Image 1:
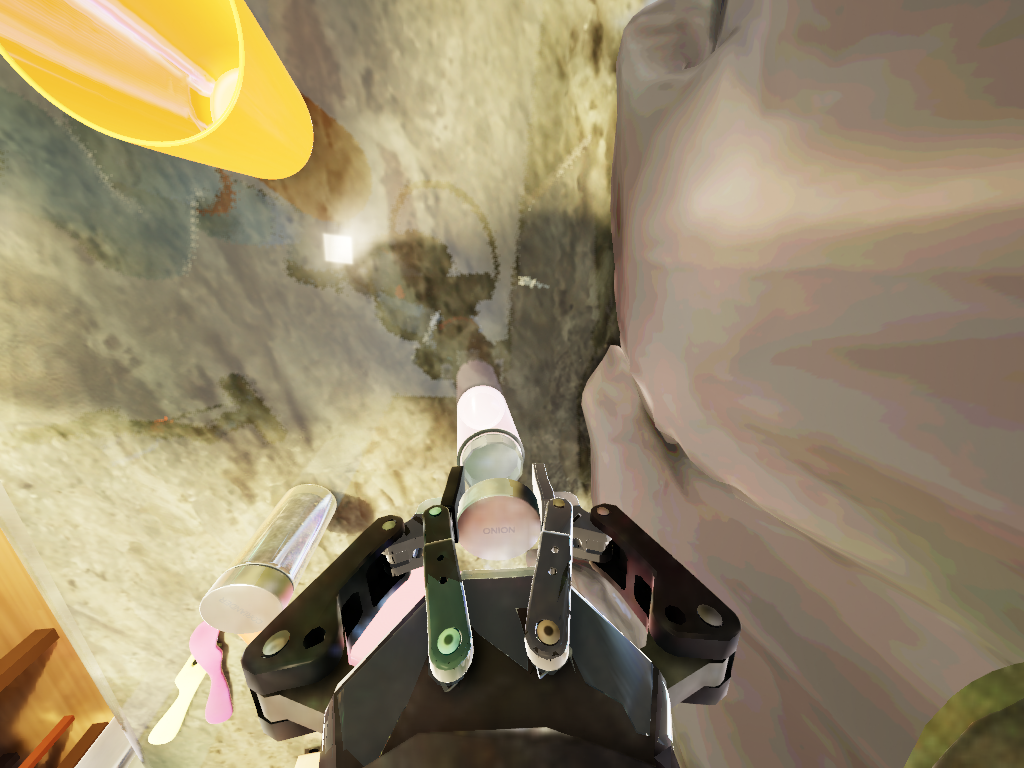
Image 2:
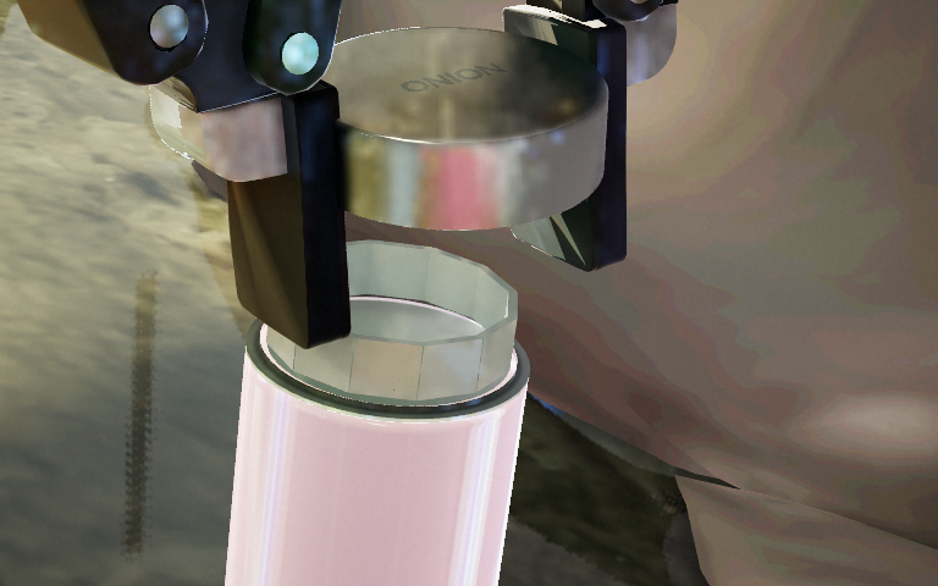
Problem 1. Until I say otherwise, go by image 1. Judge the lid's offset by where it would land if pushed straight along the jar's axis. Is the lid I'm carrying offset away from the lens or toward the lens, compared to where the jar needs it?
It's offset away from the lens.
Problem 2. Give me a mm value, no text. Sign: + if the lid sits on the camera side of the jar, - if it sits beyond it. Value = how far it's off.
-9.7
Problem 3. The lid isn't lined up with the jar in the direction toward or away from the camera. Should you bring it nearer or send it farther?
Nearer
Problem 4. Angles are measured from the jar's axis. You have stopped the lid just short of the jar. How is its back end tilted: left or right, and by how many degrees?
Left, 6.8°
